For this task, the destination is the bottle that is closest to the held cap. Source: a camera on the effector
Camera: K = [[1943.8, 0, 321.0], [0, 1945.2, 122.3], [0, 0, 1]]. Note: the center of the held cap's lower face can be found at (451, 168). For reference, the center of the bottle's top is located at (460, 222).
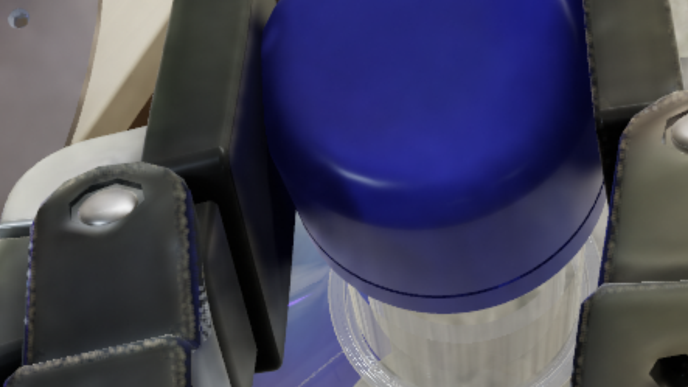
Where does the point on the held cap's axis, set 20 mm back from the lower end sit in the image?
(422, 62)
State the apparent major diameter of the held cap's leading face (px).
318 px
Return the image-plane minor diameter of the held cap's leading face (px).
279 px
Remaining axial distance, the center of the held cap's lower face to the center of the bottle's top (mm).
14.4 mm
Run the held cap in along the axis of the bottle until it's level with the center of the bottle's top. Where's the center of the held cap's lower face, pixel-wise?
(457, 220)
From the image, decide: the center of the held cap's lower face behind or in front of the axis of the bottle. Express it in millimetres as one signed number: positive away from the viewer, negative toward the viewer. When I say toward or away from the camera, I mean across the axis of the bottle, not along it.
0.3
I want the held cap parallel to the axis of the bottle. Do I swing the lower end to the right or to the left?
left
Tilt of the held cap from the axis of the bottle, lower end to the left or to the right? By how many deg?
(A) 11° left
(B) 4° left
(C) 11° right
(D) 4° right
D
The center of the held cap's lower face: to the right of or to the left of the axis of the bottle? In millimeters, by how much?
left, 0.3 mm
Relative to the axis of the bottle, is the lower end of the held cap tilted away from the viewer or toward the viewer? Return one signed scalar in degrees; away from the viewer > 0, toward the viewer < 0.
-6
